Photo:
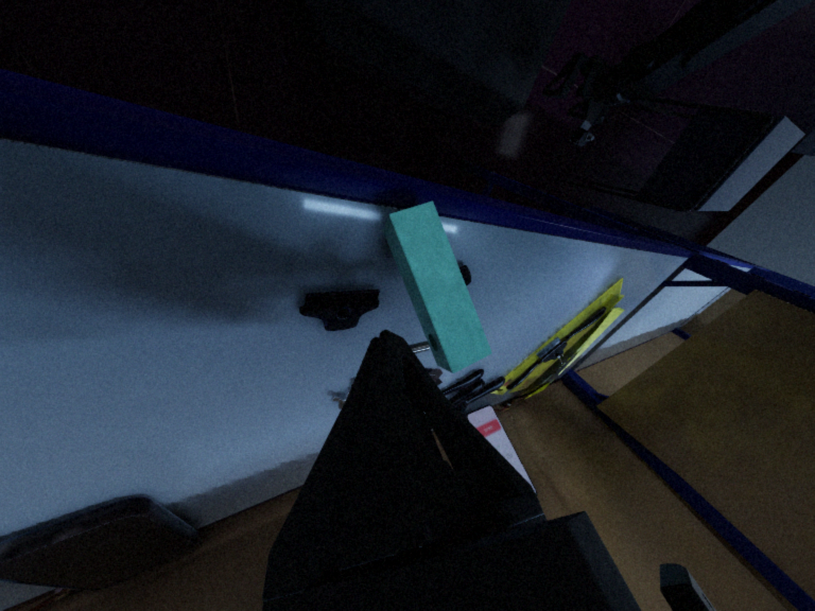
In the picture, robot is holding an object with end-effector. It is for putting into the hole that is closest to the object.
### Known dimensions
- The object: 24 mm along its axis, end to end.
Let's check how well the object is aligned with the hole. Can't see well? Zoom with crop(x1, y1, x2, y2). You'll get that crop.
crop(380, 280, 490, 390)
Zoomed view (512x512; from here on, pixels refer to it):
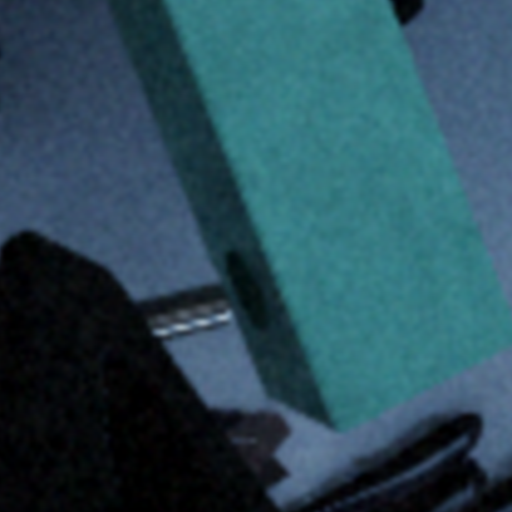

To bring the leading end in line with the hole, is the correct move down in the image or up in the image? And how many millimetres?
up, 0.4 mm

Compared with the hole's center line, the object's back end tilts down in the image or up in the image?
up

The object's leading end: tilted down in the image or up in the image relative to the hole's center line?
down
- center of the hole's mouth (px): [245, 289]
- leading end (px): [226, 302]
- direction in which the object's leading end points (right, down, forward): [0.96, -0.19, 0.19]
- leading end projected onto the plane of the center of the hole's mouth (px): [251, 290]
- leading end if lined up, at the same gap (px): [221, 301]
